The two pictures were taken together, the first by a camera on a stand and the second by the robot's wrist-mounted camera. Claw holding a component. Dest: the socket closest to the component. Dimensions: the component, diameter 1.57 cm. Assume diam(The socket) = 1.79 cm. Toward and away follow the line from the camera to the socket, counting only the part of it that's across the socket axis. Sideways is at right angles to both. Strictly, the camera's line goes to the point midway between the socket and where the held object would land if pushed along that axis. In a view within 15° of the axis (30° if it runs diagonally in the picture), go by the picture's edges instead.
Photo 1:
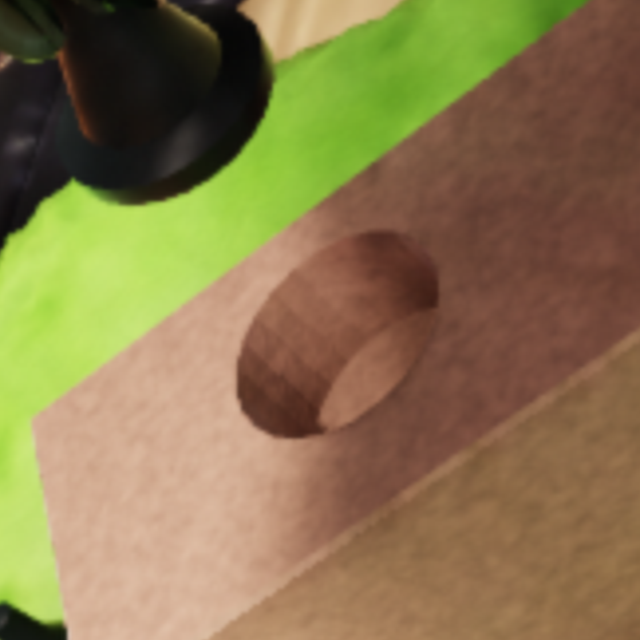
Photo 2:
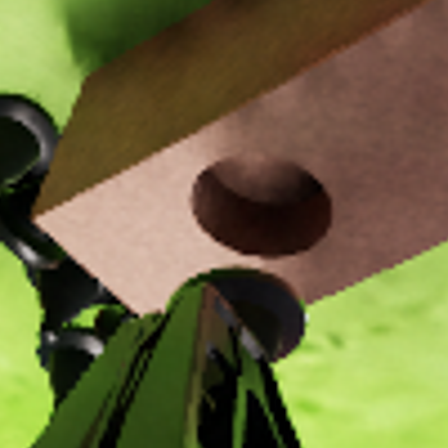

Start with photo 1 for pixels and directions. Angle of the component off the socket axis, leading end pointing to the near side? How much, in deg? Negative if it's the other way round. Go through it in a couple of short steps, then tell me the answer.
If it were straight, the component would be seen about 59° from end-on
It's seen about 53° from end-on
Its back end leans 59 - 53 = 6° to the near side, so its leading end points to the far side
Answer: -6
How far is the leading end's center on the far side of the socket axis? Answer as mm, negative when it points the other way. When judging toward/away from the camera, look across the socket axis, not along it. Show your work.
Photo 1: leading end at [177, 120], socket at [334, 332]
Photo 2: leading end at [235, 309], socket at [260, 208]
Let g be the gap along the axis, d the offset away from photo 1's camera, and s the offset downward in photo 1
s ≈ -3.1 mm
In photo 1 it looks 17.3 mm out along the axis: 0.78 g + 0.62 d + 0.01 s = 17.3
In photo 2 it looks -0.3 mm across the axis (right is positive): -0.9 d - 0.44 s = -0.3
Solving: g = 20.7 mm, d = 1.8 mm
Answer: 1.8
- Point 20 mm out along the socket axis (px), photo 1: [163, 170]
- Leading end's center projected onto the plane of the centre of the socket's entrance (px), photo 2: [262, 187]
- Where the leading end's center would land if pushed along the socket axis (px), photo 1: [351, 290]
